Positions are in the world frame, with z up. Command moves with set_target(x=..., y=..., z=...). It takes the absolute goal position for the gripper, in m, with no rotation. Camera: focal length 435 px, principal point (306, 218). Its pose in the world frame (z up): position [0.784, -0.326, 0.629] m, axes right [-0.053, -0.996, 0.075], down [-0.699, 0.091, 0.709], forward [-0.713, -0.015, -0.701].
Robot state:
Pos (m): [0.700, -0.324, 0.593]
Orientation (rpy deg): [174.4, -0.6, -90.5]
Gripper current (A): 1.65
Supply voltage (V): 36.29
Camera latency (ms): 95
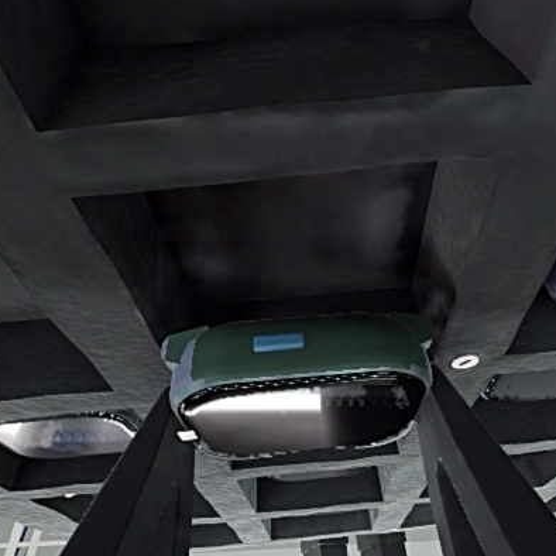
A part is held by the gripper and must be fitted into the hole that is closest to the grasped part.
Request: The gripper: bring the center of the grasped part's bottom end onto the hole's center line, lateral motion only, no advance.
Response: set_target(x=0.716, y=-0.325, z=0.593)

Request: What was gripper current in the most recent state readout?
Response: 1.65 A
